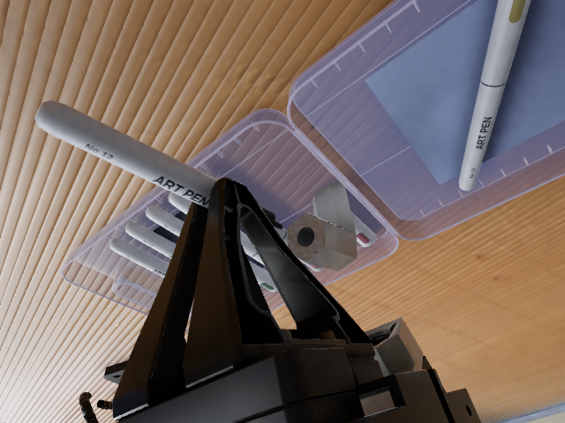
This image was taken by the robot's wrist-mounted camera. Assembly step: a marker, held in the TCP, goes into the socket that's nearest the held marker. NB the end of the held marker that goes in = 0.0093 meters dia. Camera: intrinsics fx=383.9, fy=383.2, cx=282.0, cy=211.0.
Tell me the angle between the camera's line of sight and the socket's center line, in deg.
35 degrees
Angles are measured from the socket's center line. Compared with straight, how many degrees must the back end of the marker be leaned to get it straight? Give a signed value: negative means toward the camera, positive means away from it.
-9°
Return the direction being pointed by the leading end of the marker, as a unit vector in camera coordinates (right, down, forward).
[0.67, 0.34, 0.66]
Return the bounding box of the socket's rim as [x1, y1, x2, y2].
[297, 226, 314, 246]
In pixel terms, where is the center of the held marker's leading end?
x=282, y=227
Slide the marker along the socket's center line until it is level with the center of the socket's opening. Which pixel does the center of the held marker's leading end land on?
x=312, y=238
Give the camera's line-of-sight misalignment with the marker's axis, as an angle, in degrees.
48 degrees
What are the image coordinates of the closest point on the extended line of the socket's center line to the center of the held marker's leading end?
x=275, y=225
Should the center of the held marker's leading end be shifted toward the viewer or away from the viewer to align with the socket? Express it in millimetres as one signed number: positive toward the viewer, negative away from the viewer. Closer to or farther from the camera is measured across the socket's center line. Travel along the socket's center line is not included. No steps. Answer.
-4.2
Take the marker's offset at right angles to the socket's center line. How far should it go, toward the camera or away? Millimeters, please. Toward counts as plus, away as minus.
-4.2 mm
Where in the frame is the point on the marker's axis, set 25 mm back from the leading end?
x=241, y=208
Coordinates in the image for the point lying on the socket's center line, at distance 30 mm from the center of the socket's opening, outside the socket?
x=270, y=224
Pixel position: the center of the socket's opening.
x=305, y=236
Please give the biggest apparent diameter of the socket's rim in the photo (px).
20 px
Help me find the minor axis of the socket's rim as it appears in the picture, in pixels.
17 px
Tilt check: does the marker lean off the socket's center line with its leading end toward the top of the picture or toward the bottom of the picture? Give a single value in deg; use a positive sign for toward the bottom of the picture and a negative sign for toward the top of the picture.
4
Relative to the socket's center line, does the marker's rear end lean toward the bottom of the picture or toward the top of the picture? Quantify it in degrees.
Up, 4 degrees
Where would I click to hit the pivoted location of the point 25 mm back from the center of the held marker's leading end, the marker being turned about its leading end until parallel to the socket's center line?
x=245, y=214
